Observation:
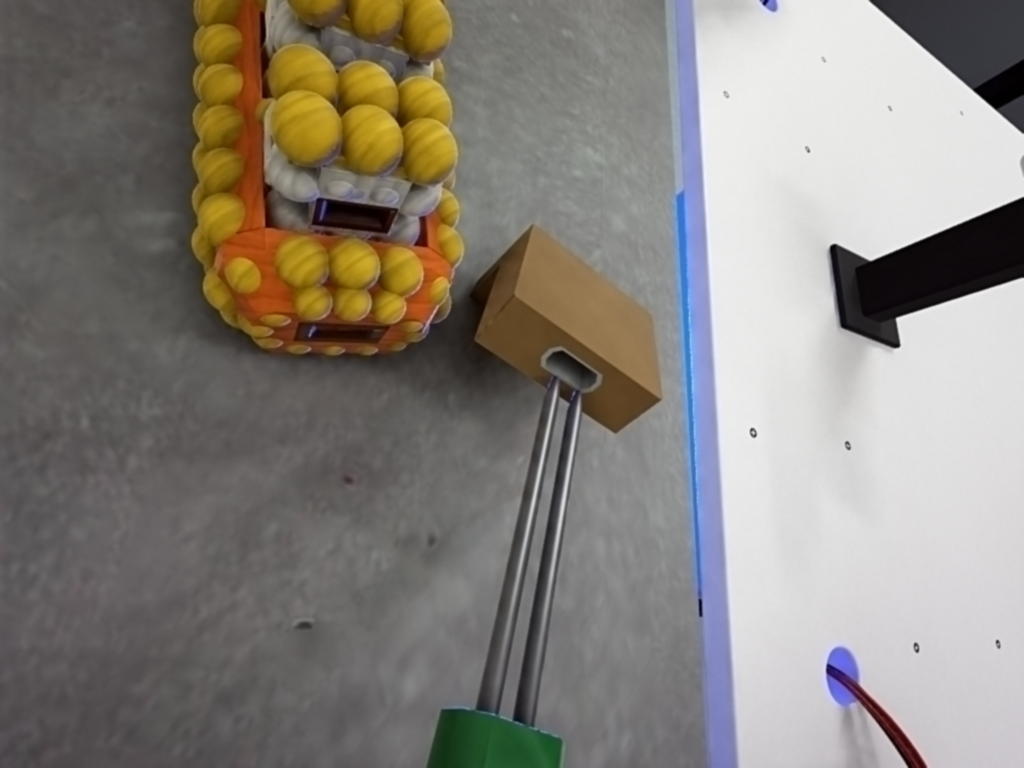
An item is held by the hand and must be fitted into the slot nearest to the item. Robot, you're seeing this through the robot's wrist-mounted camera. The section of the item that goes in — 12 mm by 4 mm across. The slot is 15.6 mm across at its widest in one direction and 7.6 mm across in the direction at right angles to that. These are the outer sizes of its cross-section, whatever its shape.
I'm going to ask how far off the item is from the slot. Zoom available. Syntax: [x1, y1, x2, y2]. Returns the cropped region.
[430, 280, 680, 530]
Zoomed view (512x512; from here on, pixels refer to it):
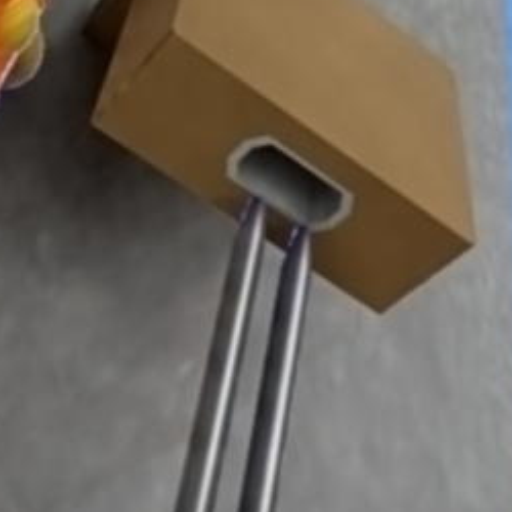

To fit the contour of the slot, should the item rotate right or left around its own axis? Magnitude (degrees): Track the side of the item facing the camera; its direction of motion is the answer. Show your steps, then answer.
Across its leading end, its midline runs from (251, 195) to (309, 231)
Matched to the slot, that would run from (252, 195) to (309, 231)
So it's rolled about 1° left
Answer: right, 1 degree

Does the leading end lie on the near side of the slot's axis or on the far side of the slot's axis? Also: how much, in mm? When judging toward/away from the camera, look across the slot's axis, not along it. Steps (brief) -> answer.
Leading end at (281, 213), slot at (289, 185)
Gap along the axis ≈ 1.3 mm
Pushed straight in, it lands at (281, 208)
Its miss has a component of 23.3 px to the far side
Scale that way ≈ 5.67 px/mm
Offset = 23.3 / 5.67 = 4.1 mm
Answer: far side, 4.1 mm

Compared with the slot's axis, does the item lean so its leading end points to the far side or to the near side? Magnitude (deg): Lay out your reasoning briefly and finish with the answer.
Leading end at (281, 213)
30 mm back along its center line: (246, 400)
If it were straight, that would be at (265, 377)
The difference has a component of 27.4 px to the far side
At about 5.61 px/mm, that's 27.4 / 5.61 = 4.9 mm
Its rear end leans asin(4.9 / 30) = 9° that way, so its leading end points to the near side
Answer: near side, 9 degrees

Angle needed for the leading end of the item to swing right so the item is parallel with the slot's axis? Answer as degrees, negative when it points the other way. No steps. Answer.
-4

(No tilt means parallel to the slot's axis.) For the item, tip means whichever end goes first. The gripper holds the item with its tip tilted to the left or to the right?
The tip is tilted to the right.
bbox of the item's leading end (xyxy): [247, 191, 314, 235]
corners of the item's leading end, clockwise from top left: (247, 199), (256, 191), (314, 228), (304, 235)
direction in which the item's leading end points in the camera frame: [0.21, -0.74, 0.64]
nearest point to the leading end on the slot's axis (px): (289, 191)
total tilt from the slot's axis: 10 degrees
